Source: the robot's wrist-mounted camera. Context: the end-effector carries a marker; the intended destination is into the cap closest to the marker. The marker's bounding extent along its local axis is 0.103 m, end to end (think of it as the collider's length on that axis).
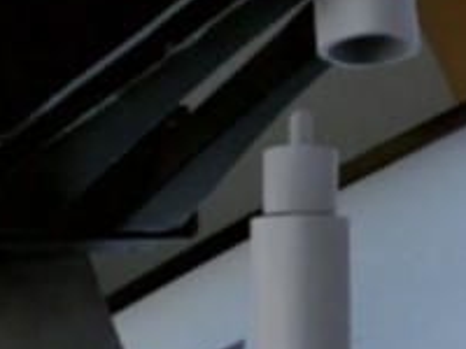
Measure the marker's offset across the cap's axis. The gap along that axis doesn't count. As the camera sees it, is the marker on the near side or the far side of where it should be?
the far side

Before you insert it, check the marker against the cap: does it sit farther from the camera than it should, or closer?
Farther

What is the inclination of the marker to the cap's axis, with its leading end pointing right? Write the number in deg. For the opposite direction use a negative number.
4

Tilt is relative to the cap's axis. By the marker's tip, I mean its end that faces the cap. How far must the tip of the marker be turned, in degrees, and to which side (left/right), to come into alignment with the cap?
4 degrees, left
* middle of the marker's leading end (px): (300, 109)
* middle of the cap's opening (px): (369, 50)
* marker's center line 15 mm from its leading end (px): (301, 213)
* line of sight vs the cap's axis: 69 degrees
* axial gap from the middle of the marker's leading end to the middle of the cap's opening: 6 mm
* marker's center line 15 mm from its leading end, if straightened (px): (308, 213)
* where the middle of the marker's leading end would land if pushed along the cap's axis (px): (298, 71)
